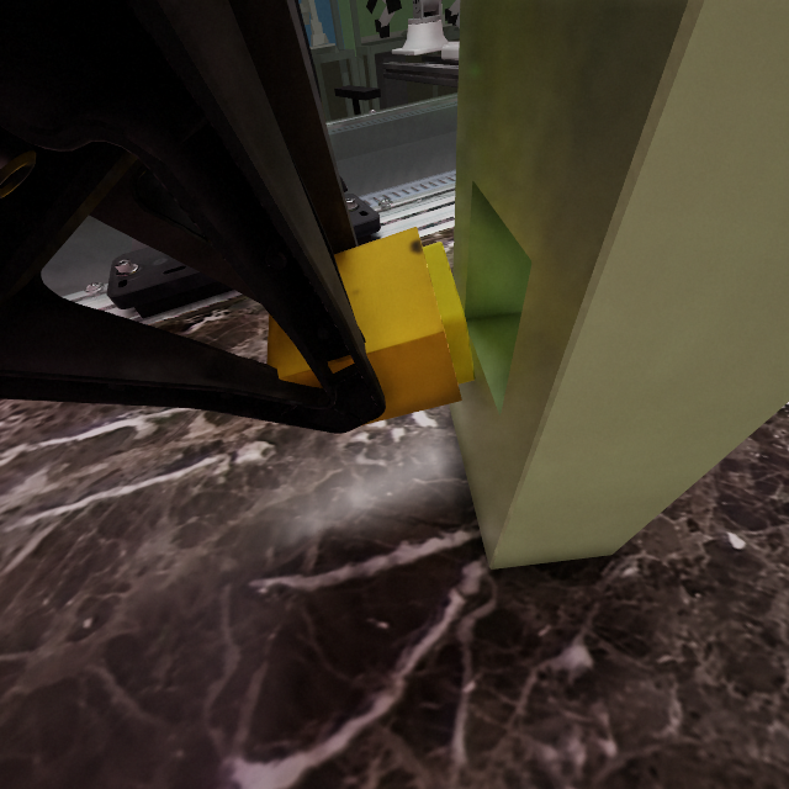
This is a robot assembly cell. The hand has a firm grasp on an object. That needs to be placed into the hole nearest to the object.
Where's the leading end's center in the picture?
[459, 313]
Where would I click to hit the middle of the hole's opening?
[486, 300]
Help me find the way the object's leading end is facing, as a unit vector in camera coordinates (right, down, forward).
[0.95, -0.25, -0.18]
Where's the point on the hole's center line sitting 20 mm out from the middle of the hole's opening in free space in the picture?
[396, 312]
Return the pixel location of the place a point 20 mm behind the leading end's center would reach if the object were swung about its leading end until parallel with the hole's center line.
[379, 324]
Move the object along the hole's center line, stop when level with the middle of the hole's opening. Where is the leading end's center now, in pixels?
[476, 311]
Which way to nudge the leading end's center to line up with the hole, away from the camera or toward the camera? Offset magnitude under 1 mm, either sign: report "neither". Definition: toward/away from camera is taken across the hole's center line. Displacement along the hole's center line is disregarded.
Toward
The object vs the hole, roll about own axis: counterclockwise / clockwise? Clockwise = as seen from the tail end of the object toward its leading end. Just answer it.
Clockwise
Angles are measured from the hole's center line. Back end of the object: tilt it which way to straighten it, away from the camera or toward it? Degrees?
Toward the camera, 8°
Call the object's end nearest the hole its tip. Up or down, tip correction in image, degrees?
Down 9°
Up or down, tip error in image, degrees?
Up 9°
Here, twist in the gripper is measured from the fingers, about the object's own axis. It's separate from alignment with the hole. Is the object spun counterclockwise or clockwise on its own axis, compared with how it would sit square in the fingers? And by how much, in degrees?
13 degrees clockwise
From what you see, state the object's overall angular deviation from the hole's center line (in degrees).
12
